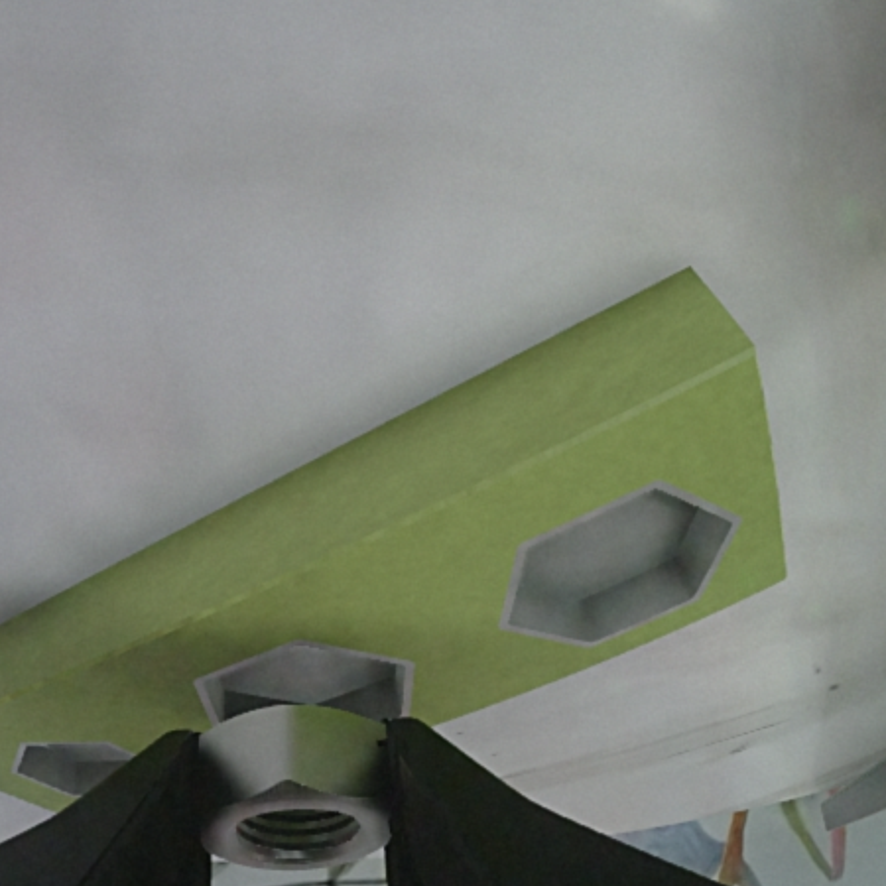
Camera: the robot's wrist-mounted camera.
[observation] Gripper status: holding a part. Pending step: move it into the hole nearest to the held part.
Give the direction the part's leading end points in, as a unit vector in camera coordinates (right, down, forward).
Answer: [-0.04, -0.65, 0.76]
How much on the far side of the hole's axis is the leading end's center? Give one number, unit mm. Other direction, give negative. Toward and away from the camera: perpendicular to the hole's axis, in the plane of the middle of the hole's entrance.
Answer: -8.5
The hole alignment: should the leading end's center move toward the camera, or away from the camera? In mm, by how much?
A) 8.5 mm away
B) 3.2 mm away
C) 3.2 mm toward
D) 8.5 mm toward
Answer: A
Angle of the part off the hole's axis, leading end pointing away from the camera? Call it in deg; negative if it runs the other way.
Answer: 6.6
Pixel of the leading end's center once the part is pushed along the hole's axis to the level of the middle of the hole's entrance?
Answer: (288, 674)
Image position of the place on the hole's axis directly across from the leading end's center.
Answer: (313, 774)
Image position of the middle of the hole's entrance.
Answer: (308, 701)
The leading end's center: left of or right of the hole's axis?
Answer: Left
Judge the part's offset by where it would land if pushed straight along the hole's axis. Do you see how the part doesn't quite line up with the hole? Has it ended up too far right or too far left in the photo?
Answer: It's ended up too far left.
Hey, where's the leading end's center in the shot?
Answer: (293, 752)
